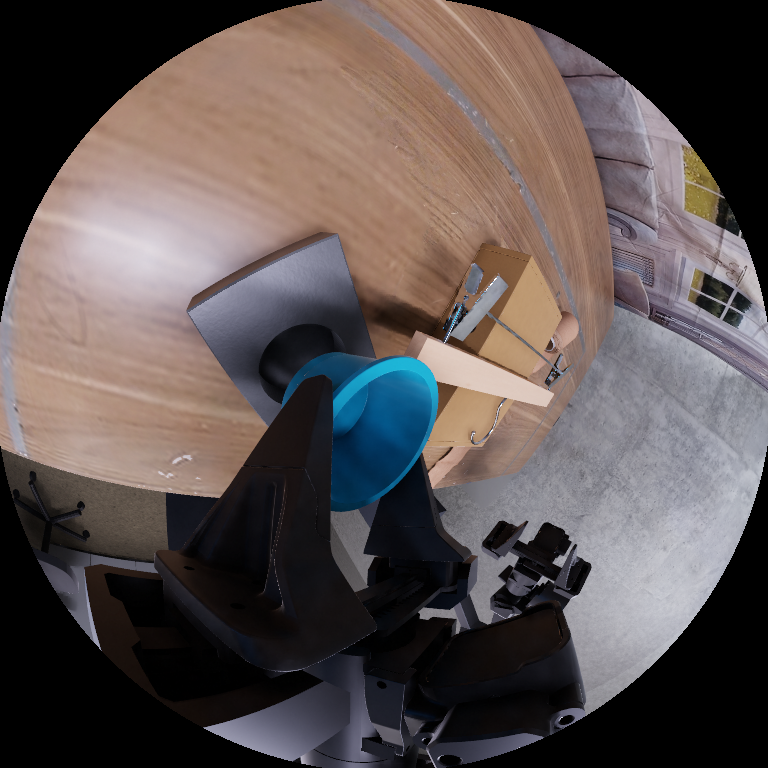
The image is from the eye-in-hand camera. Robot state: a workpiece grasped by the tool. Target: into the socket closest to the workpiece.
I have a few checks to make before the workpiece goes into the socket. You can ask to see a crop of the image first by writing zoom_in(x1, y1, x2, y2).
zoom_in(190, 260, 420, 490)
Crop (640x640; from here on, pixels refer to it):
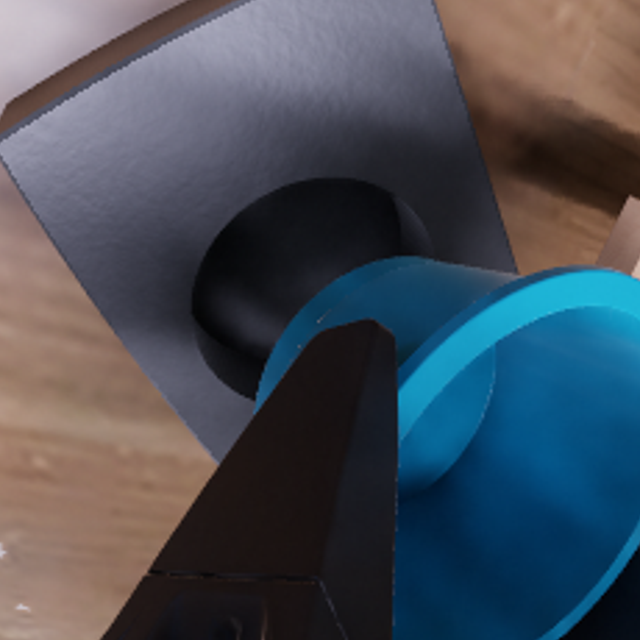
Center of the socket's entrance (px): (318, 300)
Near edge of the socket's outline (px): (257, 198)
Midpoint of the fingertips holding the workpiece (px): (502, 432)
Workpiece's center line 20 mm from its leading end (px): (448, 443)
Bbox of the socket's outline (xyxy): [190, 177, 436, 407]
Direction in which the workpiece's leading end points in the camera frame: [-0.68, -0.36, 0.64]
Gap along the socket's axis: 49 mm
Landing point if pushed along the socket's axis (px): (312, 279)
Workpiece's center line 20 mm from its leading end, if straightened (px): (428, 461)
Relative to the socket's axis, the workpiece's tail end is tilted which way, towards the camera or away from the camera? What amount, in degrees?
1° towards
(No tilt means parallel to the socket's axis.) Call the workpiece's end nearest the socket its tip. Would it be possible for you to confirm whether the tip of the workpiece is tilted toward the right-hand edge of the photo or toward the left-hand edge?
It is tilted toward the left-hand edge.
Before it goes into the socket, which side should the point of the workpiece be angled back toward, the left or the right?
It should be angled back toward the right.
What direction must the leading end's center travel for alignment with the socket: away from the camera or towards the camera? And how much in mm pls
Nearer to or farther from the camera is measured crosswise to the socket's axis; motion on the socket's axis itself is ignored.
6 mm away
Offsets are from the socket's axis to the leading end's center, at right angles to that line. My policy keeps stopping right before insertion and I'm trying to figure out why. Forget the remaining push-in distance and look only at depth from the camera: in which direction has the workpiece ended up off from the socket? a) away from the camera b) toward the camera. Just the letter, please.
b
